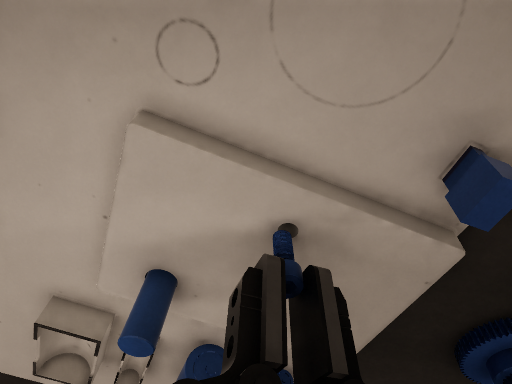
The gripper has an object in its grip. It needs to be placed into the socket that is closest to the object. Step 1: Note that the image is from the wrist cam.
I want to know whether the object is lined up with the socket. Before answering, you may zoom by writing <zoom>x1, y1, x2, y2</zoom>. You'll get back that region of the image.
<zoom>220, 200, 330, 310</zoom>
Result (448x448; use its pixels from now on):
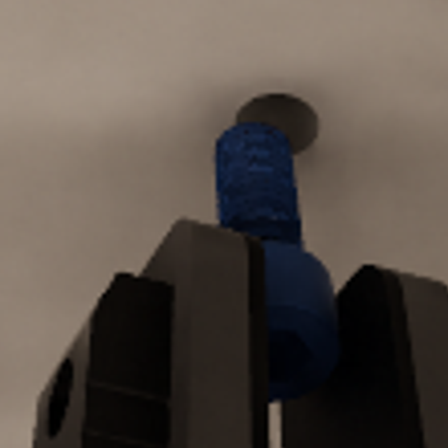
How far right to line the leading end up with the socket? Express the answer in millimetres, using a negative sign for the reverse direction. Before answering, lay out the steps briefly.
Leading end at (252, 148), socket at (276, 126)
Gap along the axis ≈ 3.1 mm
Pushed straight in, it lands at (252, 128)
Its miss has a component of 24.2 px left
Scale that way ≈ 9.35 px/mm
Offset = 24.2 / 9.35 = 2.6 mm
Answer: 2.6
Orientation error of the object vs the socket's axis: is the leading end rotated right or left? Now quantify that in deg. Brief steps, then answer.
Leading end at (252, 148)
20 mm back along its center line: (265, 284)
If it were straight, that would be at (247, 291)
The difference has a component of 17.5 px right
At about 10.68 px/mm, that's 17.5 / 10.68 = 1.6 mm
Its tail end leans asin(1.6 / 20) = 5° that way, so its leading end points left
Answer: left, 5 degrees
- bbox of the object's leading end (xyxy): [213, 118, 290, 177]
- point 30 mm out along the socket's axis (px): (275, 348)
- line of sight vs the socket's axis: 41 degrees
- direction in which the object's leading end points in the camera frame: [0.00, -0.53, 0.85]
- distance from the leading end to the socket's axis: 2.6 mm
